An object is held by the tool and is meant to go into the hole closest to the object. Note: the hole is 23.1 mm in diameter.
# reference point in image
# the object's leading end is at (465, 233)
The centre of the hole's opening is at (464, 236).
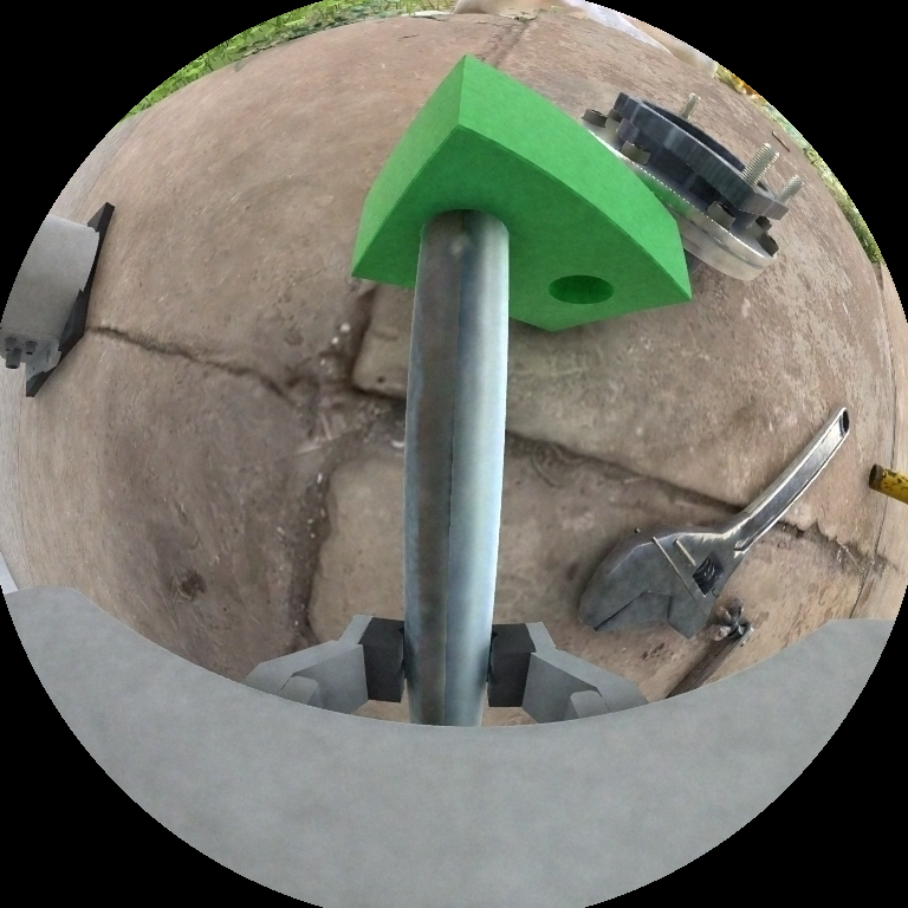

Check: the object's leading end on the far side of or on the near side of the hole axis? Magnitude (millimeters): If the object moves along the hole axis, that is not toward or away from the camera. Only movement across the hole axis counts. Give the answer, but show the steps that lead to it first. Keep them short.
Leading end at (465, 233), hole at (464, 236)
Gap along the axis ≈ 0.7 mm
Pushed straight in, it lands at (465, 231)
Its miss has a component of 5.7 px to the near side
Scale that way ≈ 2.12 px/mm
Offset = 5.7 / 2.12 = 2.7 mm
Answer: 2.7 mm to the near side
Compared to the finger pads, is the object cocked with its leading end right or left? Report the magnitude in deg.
0°
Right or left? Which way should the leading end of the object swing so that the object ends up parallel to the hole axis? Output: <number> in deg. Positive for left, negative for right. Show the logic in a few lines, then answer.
Leading end at (465, 233)
50 mm back along its center line: (458, 430)
If it were straight, that would be at (454, 430)
The difference has a component of 3.6 px right
At about 4.58 px/mm, that's 3.6 / 4.58 = 0.8 mm
Its rear end leans asin(0.8 / 50) = 1° that way, so its leading end points left
Answer: -1
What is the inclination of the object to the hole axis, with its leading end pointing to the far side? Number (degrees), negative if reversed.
1
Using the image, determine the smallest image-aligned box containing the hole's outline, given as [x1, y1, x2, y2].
[420, 210, 509, 258]
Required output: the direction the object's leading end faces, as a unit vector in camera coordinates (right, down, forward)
[0.04, -1.00, -0.05]
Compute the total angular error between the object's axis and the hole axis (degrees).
1
